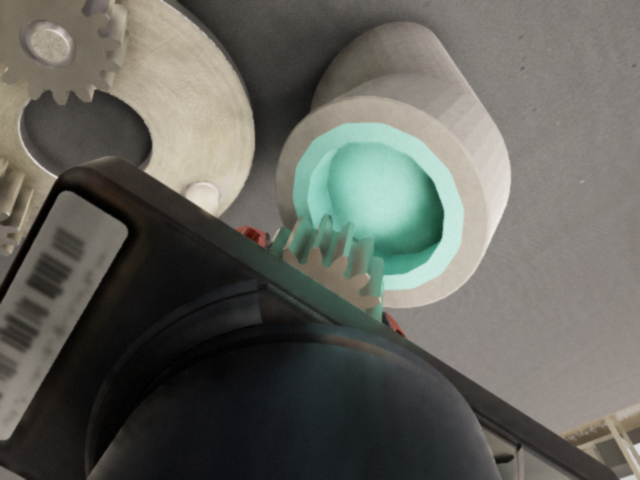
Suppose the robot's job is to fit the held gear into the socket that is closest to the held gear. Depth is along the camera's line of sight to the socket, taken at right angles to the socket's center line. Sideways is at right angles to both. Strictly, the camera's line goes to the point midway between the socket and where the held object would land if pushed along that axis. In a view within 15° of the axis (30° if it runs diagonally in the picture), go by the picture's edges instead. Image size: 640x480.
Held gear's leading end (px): [323, 270]
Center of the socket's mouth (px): [371, 212]
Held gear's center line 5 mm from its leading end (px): [321, 277]
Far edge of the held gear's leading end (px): [290, 310]
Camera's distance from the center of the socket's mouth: 16.8 cm
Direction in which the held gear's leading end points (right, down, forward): [0.14, -0.42, 0.90]
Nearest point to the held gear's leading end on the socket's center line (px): [359, 224]
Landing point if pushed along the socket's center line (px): [335, 257]
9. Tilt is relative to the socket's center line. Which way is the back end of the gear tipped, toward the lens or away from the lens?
Toward the lens
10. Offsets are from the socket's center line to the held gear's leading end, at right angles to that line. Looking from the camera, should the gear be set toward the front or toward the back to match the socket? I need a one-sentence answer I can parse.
It should be set toward the front.
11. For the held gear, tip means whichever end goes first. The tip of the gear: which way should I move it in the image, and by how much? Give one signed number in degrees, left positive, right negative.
-12.7°
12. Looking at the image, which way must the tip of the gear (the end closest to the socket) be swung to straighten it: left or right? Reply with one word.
right
